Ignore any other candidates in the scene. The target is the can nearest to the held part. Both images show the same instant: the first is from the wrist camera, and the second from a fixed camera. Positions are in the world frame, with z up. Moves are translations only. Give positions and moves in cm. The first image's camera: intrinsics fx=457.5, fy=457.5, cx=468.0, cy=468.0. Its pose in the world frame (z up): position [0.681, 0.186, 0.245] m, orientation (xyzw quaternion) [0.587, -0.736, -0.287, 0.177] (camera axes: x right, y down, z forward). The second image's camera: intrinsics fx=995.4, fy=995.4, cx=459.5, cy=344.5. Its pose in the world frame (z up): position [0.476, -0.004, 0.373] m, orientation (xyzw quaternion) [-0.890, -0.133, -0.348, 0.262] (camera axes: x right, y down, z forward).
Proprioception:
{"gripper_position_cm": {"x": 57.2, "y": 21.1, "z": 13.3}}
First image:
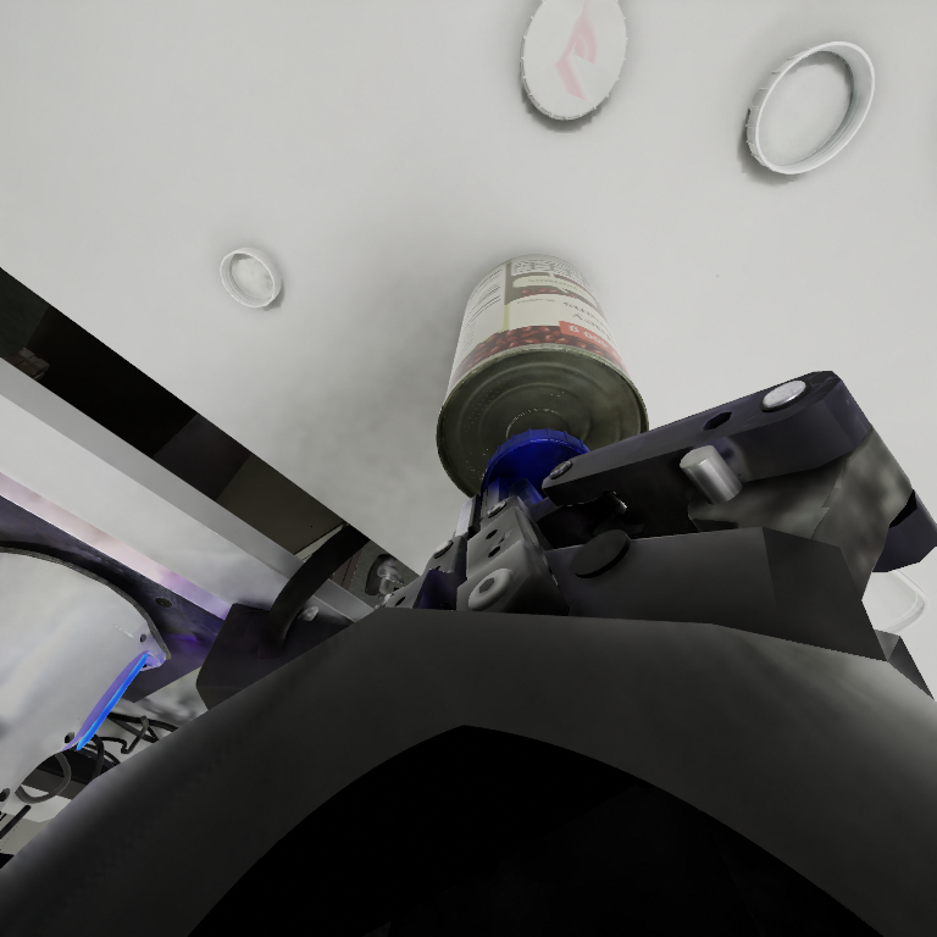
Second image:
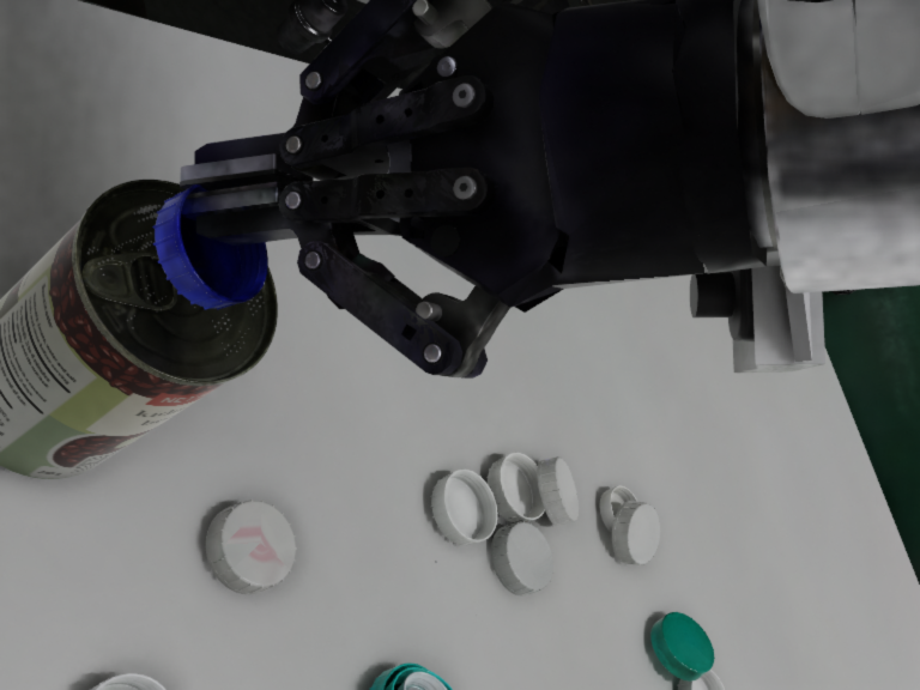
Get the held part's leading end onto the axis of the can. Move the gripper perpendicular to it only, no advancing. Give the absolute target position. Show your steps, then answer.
Now at {"x": 57.2, "y": 21.1, "z": 13.3}
Move by {"x": 0.4, "y": -0.1, "z": 0.0}
x: 57.2 + 0.4 = 57.6
y: 21.1 - 0.1 = 21.0
z: 13.3 + 0.0 = 13.3
=> {"x": 57.6, "y": 21.0, "z": 13.3}
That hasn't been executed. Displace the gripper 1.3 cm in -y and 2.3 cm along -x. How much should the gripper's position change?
{"x": -2.3, "y": -1.3, "z": 0.0}
